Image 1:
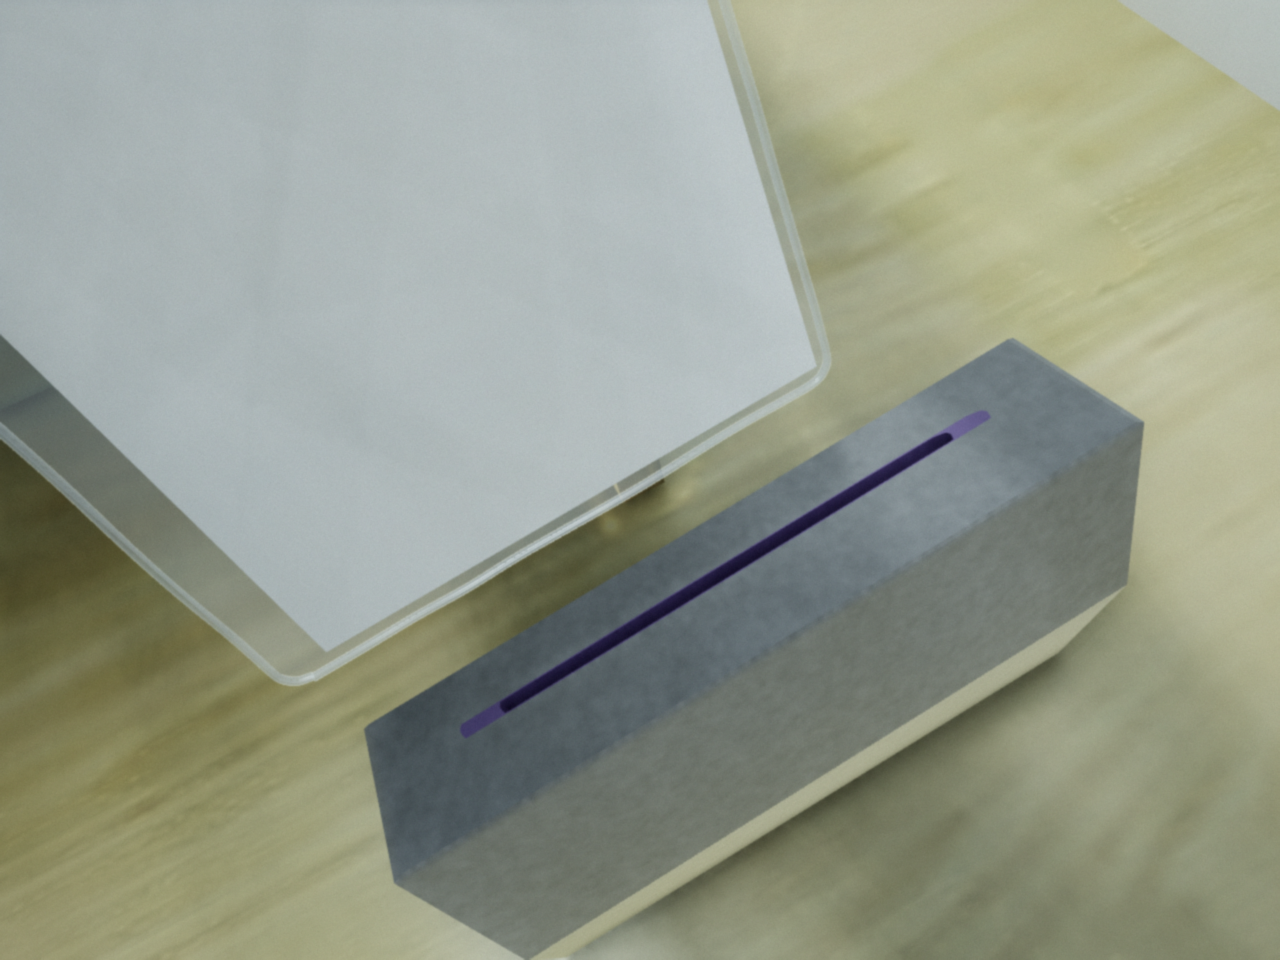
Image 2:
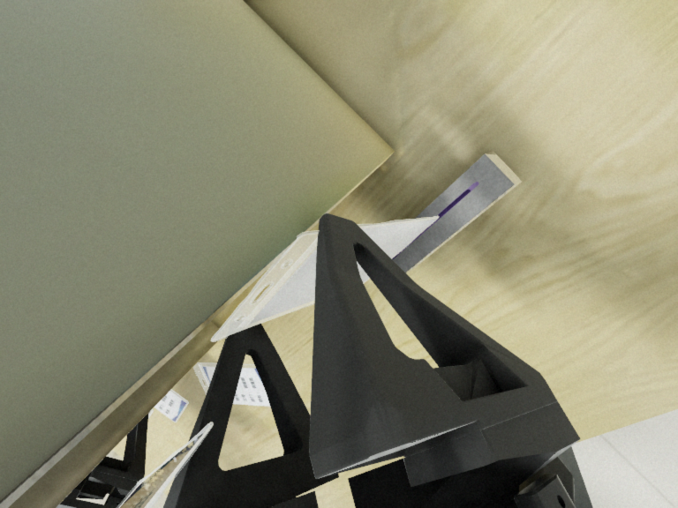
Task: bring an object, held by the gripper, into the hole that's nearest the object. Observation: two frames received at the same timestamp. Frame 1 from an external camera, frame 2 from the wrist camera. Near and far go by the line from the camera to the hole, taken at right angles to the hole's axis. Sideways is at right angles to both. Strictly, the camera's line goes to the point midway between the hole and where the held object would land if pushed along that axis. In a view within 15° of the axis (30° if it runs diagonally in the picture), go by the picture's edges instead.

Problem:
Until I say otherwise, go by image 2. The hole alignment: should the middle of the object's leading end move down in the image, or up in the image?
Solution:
up
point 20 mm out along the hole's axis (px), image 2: [414, 233]
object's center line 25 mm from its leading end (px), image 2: [377, 259]
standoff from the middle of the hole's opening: 25.8 mm
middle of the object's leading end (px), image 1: [572, 531]

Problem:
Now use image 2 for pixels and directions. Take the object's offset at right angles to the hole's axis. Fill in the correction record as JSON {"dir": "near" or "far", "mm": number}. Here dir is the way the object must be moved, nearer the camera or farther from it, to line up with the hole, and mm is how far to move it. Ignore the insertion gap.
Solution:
{"dir": "near", "mm": 14.6}

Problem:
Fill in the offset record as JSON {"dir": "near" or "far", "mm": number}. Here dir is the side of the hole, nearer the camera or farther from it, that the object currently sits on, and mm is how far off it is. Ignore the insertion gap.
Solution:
{"dir": "far", "mm": 14.6}
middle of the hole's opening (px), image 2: [425, 228]
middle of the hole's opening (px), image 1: [729, 568]
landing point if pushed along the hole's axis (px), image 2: [412, 245]
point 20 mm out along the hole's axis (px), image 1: [688, 479]

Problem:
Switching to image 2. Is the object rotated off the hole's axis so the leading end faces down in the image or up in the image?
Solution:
down

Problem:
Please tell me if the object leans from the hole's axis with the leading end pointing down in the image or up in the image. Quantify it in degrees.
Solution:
5.6° down
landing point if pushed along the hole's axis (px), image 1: [644, 641]
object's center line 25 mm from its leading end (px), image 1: [469, 369]
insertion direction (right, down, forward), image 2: [0.55, -0.22, 0.80]
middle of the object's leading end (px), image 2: [397, 253]
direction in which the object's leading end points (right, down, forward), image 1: [0.37, 0.70, 0.62]

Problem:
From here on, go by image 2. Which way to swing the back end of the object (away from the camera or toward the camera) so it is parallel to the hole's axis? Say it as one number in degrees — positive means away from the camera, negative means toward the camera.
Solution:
-1.1

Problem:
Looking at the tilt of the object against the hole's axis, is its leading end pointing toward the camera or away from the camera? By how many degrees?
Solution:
1.1° toward

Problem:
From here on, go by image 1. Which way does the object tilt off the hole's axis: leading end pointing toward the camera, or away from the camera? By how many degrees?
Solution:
5.7° toward
